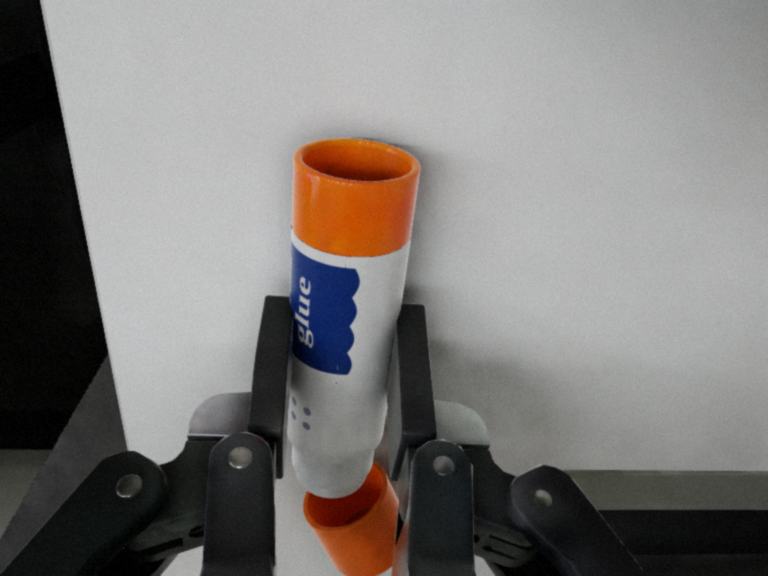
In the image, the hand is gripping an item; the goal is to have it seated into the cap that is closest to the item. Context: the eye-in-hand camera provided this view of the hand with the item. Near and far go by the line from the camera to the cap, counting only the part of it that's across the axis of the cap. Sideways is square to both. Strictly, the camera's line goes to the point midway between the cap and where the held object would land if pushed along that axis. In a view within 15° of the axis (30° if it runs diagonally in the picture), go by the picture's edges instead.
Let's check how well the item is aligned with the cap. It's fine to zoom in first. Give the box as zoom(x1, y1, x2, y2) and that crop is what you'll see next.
zoom(90, 186, 480, 576)
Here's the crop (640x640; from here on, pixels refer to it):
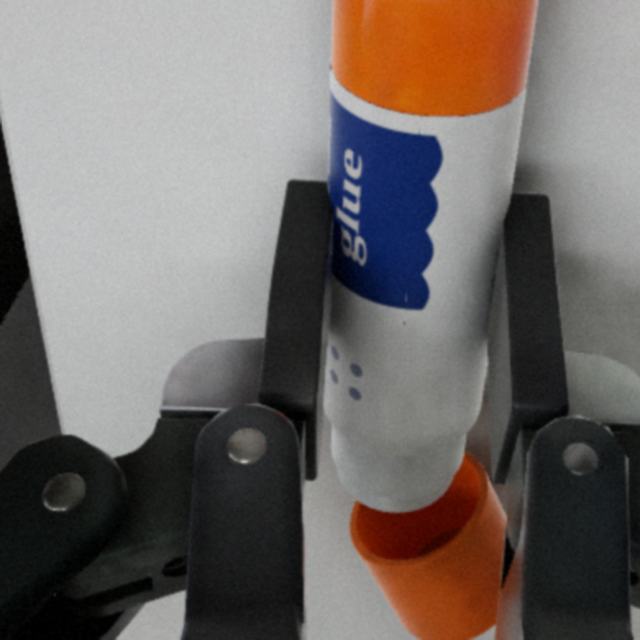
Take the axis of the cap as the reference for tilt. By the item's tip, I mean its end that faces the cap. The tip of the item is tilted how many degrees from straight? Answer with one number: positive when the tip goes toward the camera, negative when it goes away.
-12.3°
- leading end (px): [396, 464]
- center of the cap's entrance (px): [417, 502]
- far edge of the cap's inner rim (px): [396, 463]
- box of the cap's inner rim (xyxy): [355, 451, 480, 560]
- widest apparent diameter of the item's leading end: 117 px
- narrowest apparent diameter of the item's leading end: 92 px
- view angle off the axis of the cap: 46.0°
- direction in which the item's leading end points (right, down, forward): [-0.10, 0.84, 0.53]
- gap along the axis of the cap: 10.7 mm
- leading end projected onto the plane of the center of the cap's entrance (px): [417, 503]
